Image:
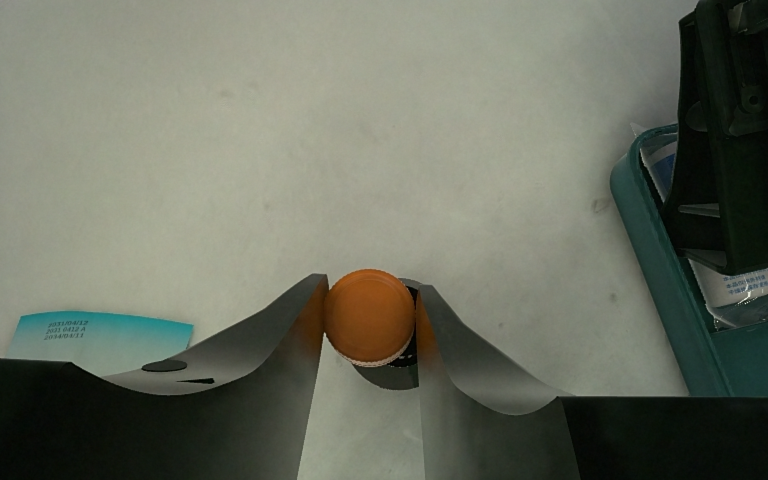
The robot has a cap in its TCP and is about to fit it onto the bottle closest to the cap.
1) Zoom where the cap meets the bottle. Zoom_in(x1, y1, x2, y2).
zoom_in(230, 180, 470, 420)
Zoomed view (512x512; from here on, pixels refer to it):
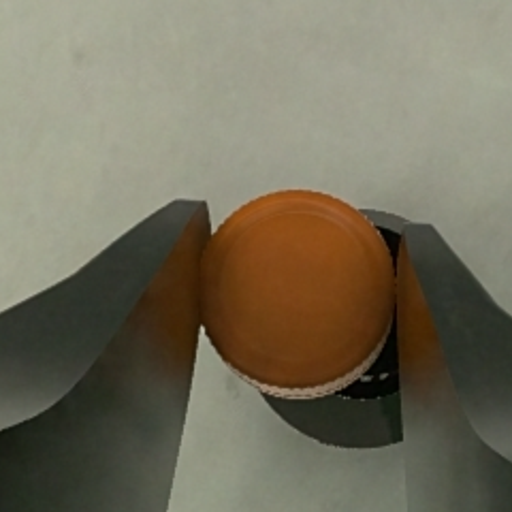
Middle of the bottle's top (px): (365,298)
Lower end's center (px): (299,301)
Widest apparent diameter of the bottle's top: 154 px
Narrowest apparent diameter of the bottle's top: 150 px
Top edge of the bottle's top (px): (364,223)
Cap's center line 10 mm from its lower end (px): (297,292)
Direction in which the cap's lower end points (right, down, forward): [0.01, 0.30, 0.95]
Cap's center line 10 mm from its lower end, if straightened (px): (297,292)
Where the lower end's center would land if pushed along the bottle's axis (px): (299,303)

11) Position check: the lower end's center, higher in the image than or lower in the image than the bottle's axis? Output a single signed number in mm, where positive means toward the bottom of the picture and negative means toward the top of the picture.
0.8

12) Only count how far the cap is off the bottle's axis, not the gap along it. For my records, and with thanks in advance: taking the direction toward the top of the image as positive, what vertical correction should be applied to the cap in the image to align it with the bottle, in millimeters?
+0.8 mm

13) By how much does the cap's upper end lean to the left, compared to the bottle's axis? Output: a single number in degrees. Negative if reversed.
0
